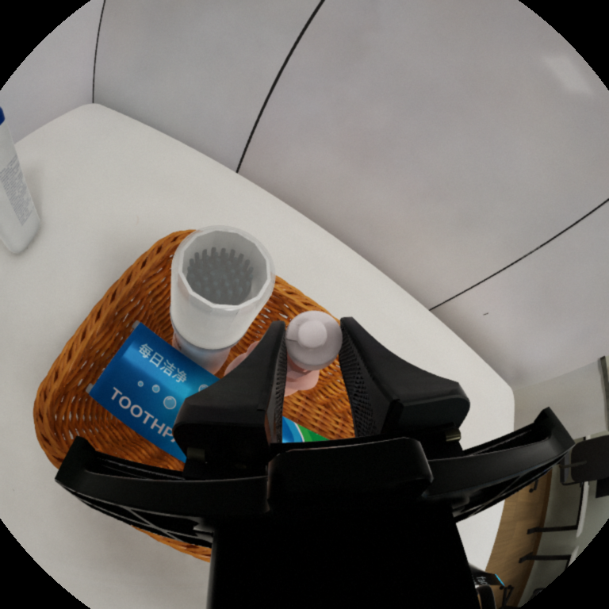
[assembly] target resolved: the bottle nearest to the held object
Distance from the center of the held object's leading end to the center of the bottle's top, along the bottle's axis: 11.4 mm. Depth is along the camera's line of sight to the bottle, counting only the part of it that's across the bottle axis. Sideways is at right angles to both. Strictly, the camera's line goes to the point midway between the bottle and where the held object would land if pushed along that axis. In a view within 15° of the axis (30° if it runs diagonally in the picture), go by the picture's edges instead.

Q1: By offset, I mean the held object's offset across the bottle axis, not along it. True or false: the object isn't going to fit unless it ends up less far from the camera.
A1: True
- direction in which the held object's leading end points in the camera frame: [0.01, 0.42, 0.91]
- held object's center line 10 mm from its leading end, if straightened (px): (323, 339)
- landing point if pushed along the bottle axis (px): (302, 351)
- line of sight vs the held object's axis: 16 degrees
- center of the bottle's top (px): (302, 356)
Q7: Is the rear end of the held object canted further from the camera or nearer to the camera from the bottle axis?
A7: nearer
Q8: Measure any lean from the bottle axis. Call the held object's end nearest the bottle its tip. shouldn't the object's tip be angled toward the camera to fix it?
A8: yes
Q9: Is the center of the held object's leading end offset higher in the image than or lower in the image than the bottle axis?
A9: higher
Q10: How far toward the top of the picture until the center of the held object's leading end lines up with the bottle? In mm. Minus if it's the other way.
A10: -2
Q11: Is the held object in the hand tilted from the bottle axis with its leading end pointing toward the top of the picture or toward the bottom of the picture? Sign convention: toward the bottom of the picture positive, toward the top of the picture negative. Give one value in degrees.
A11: +13
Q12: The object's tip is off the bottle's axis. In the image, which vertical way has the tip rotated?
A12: Down
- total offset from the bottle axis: 3 mm
